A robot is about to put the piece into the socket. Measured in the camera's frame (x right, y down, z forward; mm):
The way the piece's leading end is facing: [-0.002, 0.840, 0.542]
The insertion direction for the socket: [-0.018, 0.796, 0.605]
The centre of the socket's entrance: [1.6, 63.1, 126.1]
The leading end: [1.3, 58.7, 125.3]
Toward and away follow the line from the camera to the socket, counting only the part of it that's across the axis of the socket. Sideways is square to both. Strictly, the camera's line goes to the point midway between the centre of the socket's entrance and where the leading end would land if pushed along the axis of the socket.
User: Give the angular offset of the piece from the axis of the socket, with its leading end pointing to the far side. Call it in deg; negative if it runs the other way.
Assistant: -4

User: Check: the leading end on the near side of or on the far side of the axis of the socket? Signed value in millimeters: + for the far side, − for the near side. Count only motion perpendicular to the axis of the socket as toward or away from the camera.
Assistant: 2.0

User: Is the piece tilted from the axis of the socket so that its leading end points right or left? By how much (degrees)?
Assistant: Right, 1°

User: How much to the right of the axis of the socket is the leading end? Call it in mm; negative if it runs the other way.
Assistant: -0.5
